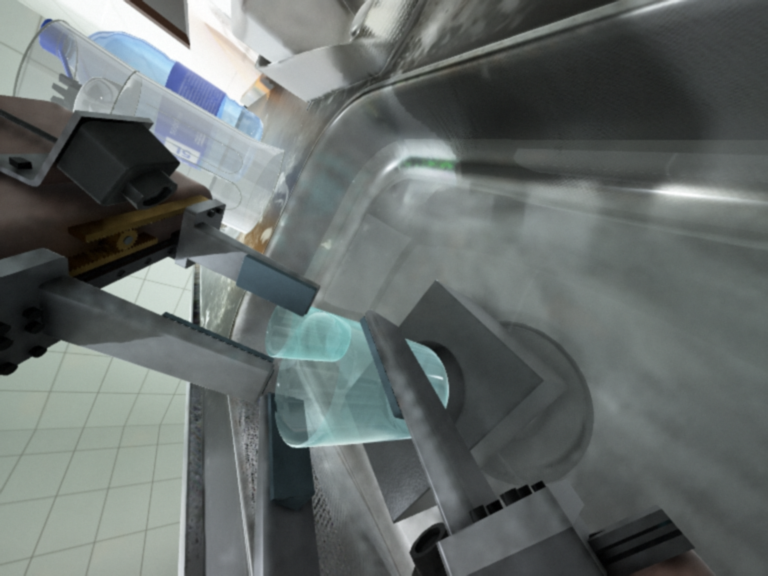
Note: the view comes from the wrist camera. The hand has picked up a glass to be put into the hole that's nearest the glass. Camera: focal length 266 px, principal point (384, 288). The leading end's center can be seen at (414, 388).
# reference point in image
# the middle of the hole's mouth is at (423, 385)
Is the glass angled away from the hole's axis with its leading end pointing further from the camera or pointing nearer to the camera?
Nearer
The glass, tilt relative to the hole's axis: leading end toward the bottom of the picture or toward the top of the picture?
Down
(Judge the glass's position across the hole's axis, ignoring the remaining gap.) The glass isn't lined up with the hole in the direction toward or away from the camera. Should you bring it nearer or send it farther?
Nearer
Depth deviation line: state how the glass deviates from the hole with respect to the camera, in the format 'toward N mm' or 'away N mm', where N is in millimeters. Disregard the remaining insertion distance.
away 4 mm
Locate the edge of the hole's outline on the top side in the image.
(424, 340)
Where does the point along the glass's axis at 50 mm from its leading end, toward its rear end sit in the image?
(344, 378)
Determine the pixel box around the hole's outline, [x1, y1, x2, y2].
[390, 340, 465, 437]
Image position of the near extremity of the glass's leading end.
(450, 390)
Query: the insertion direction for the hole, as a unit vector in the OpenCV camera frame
[0.70, 0.29, 0.65]
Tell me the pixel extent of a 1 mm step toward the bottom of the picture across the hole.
1.8
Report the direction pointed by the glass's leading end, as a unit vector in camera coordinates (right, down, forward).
[0.73, 0.32, 0.61]
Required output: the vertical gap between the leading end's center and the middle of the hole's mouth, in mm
4 mm
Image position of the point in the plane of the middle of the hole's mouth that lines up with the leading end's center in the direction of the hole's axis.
(418, 388)
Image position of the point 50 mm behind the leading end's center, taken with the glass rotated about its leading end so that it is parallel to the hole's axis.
(346, 383)
